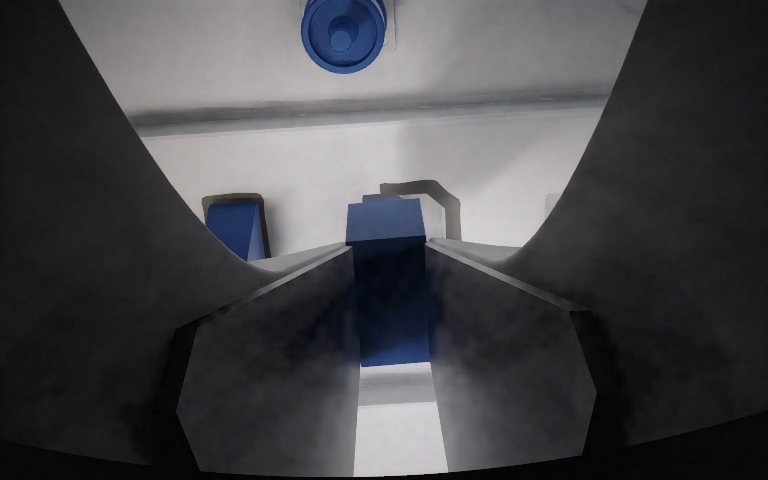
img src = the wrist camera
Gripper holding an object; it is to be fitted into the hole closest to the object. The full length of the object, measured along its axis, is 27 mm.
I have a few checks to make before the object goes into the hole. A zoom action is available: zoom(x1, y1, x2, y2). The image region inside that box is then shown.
zoom(230, 40, 590, 400)
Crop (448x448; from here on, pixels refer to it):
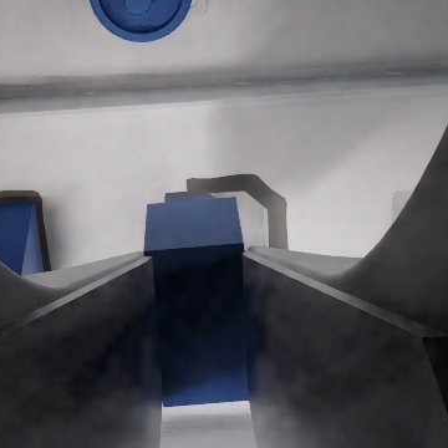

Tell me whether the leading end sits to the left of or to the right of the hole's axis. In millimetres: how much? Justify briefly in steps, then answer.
Leading end at [197, 244], hole at [238, 244]
Gap along the axis ≈ 16.5 mm
Pushed straight in, it lands at [196, 203]
Its miss has a component of 38.8 px to the left
Scale that way ≈ 6.19 px/mm
Offset = 38.8 / 6.19 = 6.3 mm
Answer: left, 6.3 mm

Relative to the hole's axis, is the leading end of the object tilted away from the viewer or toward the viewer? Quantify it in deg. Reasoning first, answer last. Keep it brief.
If it were straight, the object would be seen about 24° from end-on
It's seen about 22° from end-on
Its tail end leans 24 - 22 = 2° toward the viewer, so its leading end points away from the viewer
Answer: away, 2°

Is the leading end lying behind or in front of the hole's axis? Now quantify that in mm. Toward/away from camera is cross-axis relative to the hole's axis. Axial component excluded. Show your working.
Leading end at [197, 244], hole at [238, 244]
Gap along the axis ≈ 16.5 mm
Pushed straight in, it lands at [196, 203]
Its miss has a component of 44.4 px toward the viewer
Scale that way ≈ 5.7 px/mm
Offset = 44.4 / 5.7 = 7.8 mm
Answer: in front, 7.8 mm

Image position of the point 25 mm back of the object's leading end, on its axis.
[201, 322]

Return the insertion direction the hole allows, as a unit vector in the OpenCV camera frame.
[-0.01, -0.41, 0.91]
